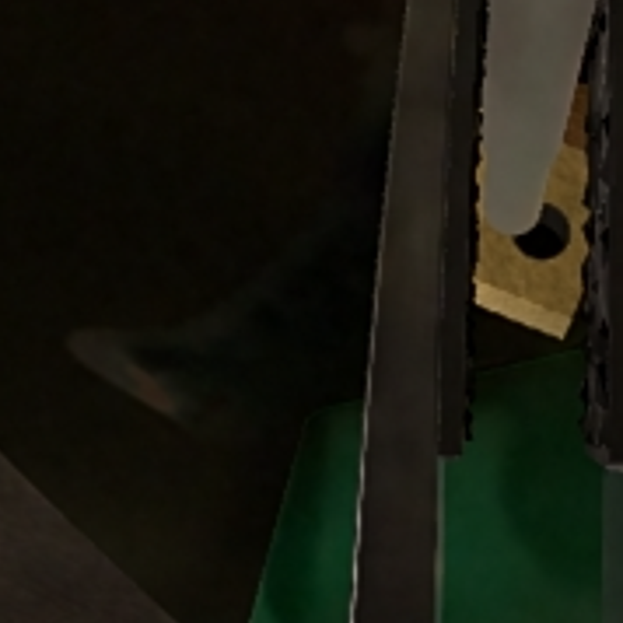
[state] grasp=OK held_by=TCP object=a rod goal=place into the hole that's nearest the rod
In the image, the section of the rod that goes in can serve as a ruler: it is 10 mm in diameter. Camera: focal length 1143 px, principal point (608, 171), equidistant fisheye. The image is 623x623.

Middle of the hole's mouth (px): (541, 231)
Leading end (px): (511, 209)
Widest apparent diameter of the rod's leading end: 57 px
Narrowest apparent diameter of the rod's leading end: 54 px
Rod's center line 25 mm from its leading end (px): (517, 164)
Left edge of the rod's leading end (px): (483, 208)
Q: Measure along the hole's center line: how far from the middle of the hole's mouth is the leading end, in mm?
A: Hard to tell from this far: roughly 4 to 28 mm. A closer look would settle it.
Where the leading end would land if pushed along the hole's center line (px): (507, 240)
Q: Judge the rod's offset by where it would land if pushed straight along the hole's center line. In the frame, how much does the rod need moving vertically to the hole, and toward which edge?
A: 2 mm, toward the top edge
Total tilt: 0°
